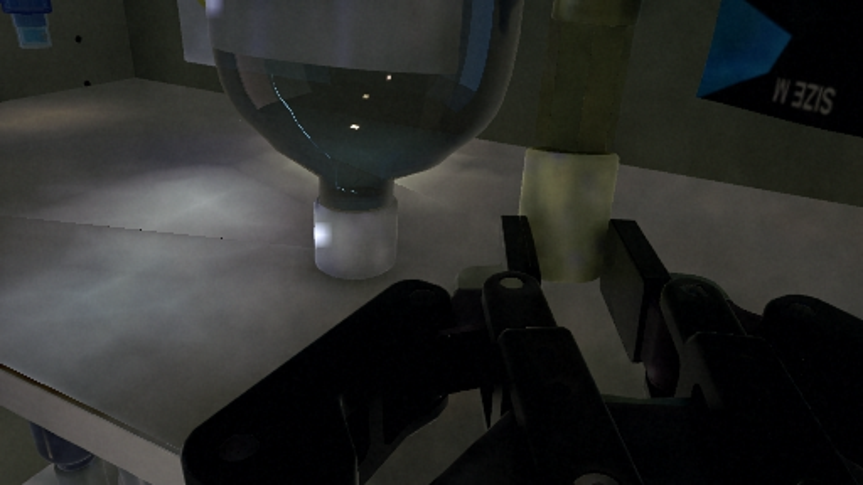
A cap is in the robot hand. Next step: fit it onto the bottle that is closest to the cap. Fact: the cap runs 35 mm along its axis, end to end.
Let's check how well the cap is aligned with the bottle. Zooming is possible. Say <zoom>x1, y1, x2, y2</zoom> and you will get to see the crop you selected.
<zoom>440, 100, 680, 340</zoom>
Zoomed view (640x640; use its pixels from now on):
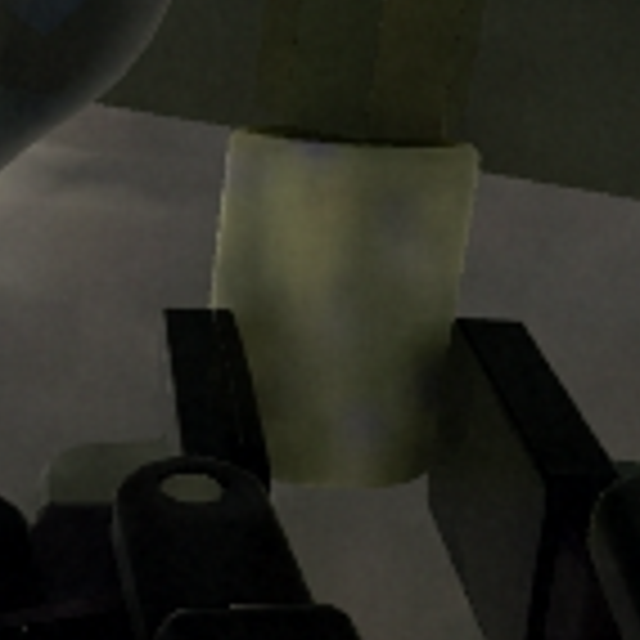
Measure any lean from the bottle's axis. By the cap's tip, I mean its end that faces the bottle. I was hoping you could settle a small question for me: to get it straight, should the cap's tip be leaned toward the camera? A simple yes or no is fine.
Yes
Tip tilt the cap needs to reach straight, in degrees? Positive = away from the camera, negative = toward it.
-11°
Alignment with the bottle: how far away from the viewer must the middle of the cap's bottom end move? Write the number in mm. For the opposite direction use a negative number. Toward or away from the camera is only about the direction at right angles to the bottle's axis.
0
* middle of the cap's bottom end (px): [354, 135]
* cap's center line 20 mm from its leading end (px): [333, 326]
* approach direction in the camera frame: [0.05, -0.90, -0.43]
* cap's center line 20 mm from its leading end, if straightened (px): [326, 315]
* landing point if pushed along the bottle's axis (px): [357, 110]
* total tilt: 12 degrees
